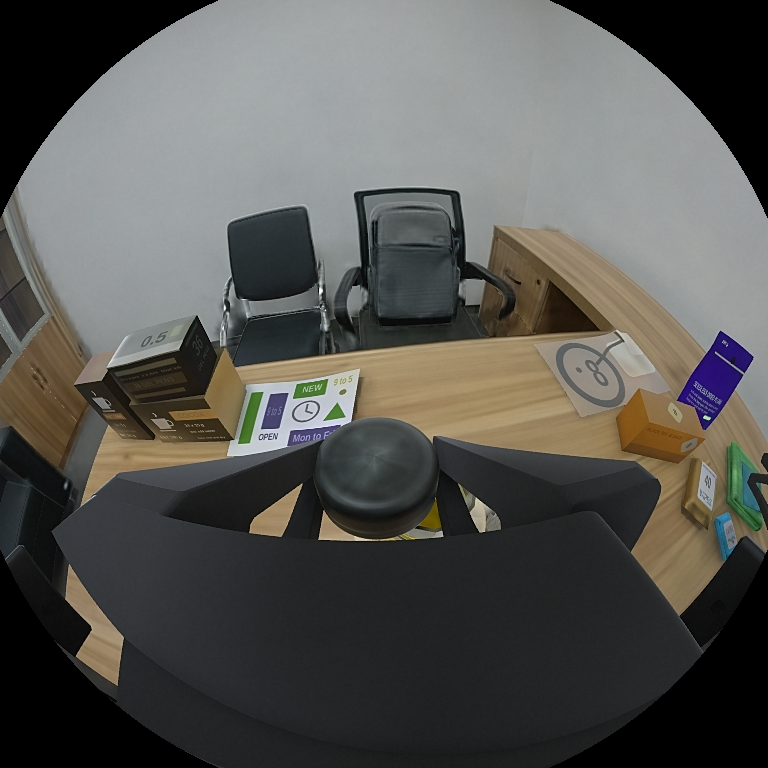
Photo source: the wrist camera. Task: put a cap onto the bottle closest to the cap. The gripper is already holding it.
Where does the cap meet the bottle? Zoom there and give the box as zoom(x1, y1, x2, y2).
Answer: zoom(260, 370, 550, 660)
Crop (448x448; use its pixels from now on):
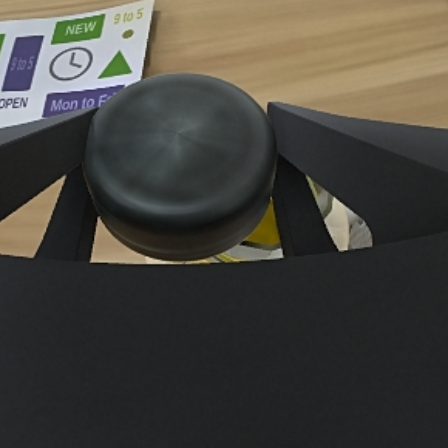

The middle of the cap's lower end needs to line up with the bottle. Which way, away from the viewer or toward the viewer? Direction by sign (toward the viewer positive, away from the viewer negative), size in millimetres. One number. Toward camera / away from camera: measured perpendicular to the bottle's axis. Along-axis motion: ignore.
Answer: -5

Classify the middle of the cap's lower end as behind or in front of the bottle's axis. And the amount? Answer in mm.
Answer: In front, 5 mm

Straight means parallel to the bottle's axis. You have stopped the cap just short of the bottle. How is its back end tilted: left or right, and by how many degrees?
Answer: Left, 2°

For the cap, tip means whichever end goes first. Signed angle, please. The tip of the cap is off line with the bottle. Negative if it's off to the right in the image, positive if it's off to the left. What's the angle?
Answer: -2°

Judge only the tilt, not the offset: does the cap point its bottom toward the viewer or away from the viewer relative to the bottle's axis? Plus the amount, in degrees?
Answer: Toward, 11 deg

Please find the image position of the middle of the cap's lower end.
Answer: [182, 181]

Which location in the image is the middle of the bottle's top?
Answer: [265, 181]

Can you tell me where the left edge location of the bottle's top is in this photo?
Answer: [194, 175]

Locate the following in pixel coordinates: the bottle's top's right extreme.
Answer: [335, 185]

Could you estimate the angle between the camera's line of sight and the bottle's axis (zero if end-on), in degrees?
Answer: 23 deg

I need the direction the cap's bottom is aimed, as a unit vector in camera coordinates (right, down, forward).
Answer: [0.04, 0.81, 0.59]

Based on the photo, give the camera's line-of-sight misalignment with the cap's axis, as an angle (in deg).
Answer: 33 deg

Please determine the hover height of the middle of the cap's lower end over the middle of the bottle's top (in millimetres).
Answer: 6 mm

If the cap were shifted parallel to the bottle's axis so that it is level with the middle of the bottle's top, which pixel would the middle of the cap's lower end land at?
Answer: [183, 191]
